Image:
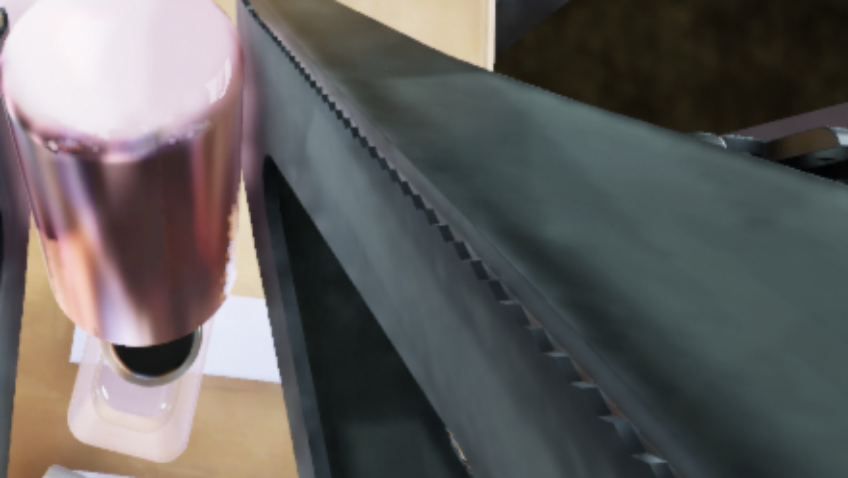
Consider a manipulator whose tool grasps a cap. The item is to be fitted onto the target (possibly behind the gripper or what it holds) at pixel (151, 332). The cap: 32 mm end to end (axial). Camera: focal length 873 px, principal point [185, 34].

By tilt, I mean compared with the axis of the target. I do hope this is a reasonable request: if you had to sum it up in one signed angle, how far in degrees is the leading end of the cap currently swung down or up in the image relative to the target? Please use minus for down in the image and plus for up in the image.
-27°
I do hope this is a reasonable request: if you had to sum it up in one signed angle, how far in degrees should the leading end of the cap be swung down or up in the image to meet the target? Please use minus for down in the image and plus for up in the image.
+27°
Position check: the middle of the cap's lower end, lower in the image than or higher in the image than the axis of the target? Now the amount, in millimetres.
Higher, 7 mm
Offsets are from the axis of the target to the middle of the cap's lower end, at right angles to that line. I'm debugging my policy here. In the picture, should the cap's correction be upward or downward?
Downward
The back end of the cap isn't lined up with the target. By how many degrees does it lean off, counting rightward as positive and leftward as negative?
-4°
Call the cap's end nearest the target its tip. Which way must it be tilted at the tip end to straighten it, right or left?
left
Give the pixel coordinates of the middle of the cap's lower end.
[143, 257]
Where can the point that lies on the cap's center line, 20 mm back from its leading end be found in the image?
[129, 131]
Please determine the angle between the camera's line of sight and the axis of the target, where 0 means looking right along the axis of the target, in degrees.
0°
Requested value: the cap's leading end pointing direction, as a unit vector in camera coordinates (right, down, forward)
[0.03, 0.71, 0.70]
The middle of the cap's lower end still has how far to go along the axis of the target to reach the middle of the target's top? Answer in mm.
Unclear from nearly end-on: about 22 to 35 mm. A side view would help.
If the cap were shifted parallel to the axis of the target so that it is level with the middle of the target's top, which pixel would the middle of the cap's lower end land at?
[143, 276]
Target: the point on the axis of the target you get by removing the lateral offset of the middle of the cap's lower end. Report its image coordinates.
[154, 333]
